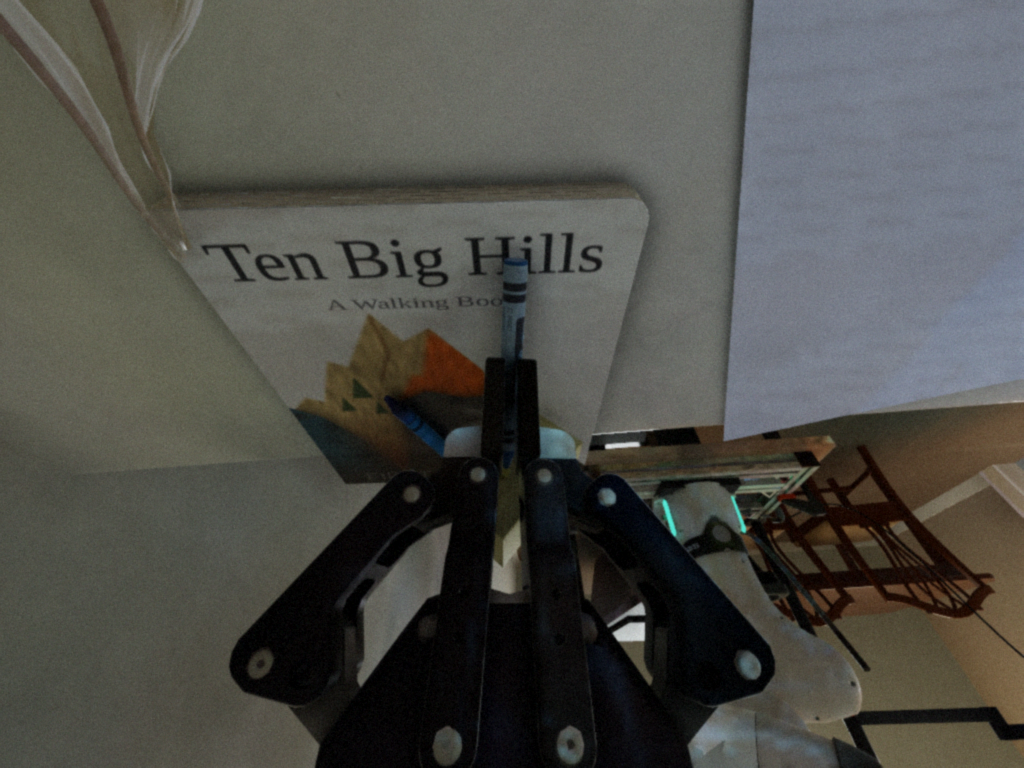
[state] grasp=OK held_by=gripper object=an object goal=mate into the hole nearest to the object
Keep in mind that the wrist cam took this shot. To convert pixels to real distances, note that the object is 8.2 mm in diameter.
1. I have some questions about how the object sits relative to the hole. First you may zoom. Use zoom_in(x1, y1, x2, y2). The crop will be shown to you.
zoom_in(440, 410, 540, 510)
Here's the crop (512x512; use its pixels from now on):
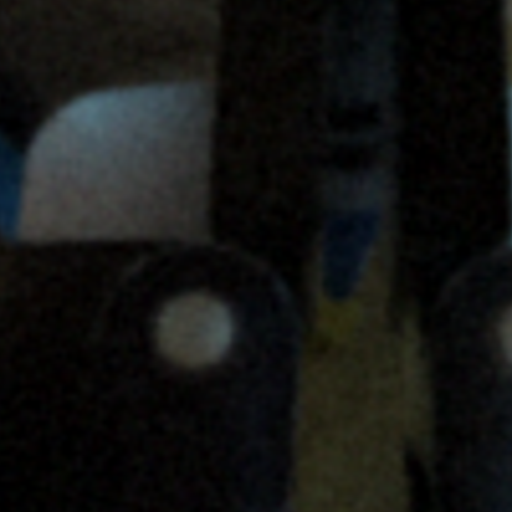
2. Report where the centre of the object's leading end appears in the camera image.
[339, 296]
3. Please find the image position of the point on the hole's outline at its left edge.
[245, 308]
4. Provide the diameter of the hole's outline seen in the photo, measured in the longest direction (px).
112 px
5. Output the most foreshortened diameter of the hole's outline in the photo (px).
100 px
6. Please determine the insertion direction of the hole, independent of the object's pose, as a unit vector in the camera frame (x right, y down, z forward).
[-0.02, 0.67, 0.74]
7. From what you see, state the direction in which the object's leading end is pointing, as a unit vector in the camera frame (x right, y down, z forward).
[-0.04, 0.87, 0.49]
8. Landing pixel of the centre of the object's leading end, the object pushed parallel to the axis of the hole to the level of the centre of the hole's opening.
[339, 312]
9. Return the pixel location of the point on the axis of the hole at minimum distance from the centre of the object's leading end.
[301, 291]
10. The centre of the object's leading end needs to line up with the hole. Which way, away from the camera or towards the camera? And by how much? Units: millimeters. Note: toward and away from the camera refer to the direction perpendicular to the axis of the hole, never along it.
Away, 0.5 mm
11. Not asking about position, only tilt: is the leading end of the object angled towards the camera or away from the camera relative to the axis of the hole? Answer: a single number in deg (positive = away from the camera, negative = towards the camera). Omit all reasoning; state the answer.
-19
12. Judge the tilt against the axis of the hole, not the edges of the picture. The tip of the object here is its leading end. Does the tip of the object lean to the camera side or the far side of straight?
It leans to the camera side, by 19°.
